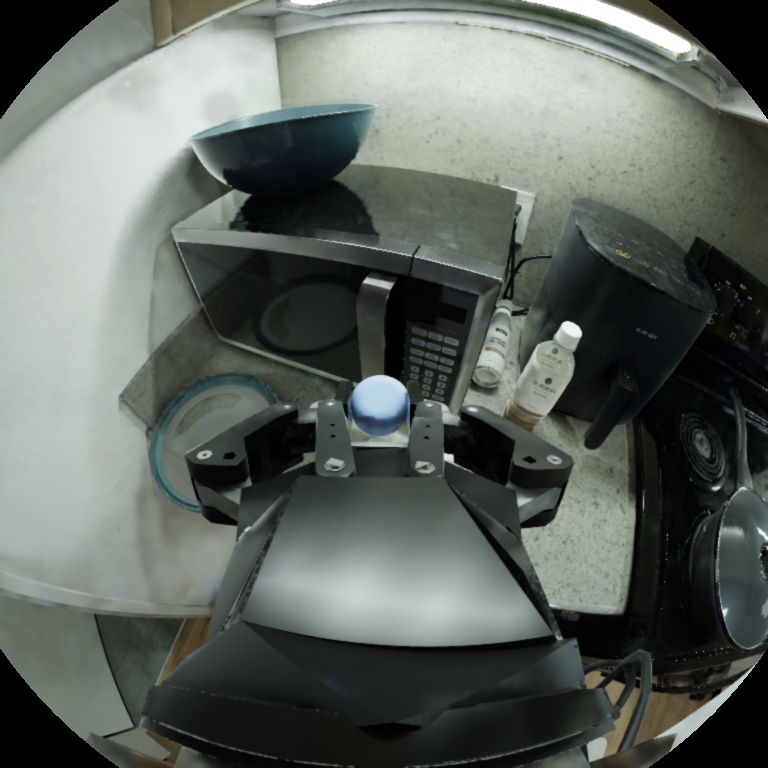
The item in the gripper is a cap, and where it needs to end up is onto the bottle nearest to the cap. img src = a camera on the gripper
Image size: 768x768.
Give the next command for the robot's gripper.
Swing the cap's back end 6.3° away from the camera, pivoting on its bottom. Move the cap 12.3 mm toward the camera. Then guide it straight on.
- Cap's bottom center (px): [380, 410]
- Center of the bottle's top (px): [380, 454]
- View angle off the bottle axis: 24.3°
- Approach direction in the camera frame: [-0.01, 0.60, 0.80]
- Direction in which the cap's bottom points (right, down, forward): [-0.01, 0.51, 0.86]
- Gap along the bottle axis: 34.3 mm
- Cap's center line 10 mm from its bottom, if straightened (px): [380, 400]
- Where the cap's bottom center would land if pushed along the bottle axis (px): [380, 437]
